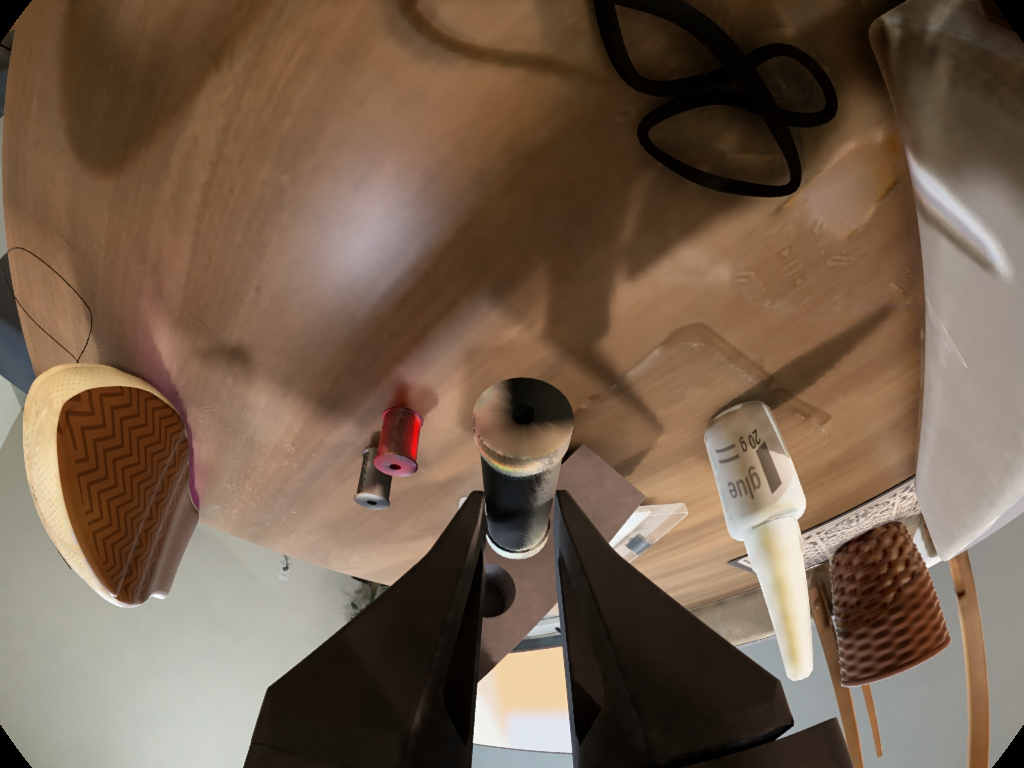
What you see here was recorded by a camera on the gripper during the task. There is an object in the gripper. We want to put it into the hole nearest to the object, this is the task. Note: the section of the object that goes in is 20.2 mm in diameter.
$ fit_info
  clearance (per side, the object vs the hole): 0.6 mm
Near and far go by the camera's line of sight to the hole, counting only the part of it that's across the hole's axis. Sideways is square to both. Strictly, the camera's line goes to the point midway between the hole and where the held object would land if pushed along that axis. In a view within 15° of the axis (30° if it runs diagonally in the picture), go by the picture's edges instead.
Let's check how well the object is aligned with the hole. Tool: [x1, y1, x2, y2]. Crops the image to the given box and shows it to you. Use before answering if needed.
[330, 340, 680, 690]
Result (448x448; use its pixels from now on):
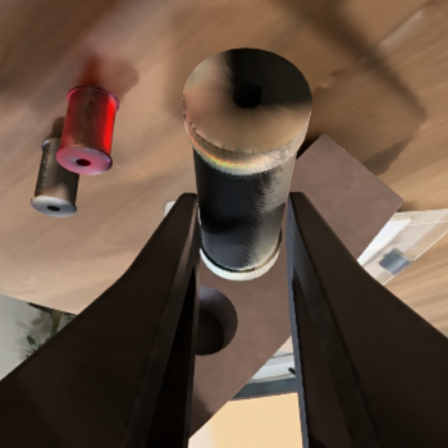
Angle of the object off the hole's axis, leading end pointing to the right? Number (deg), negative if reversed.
9
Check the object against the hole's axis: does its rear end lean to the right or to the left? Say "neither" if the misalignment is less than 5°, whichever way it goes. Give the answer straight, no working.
Left
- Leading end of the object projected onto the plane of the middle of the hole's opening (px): (222, 277)
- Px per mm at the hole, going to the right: 3.5
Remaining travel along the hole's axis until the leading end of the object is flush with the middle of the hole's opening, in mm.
Can't tell exactly when looking along the axis: about 27 to 44 mm. A look from the side would help.
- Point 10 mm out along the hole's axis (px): (205, 312)
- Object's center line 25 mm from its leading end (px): (242, 200)
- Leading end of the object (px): (239, 244)
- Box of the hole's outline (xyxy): [163, 285, 237, 355]
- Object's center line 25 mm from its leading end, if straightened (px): (261, 203)
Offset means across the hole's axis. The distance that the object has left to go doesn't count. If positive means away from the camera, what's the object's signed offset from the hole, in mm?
+15.0 mm
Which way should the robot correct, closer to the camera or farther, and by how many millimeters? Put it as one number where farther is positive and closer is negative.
-15.0 mm
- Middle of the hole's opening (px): (201, 320)
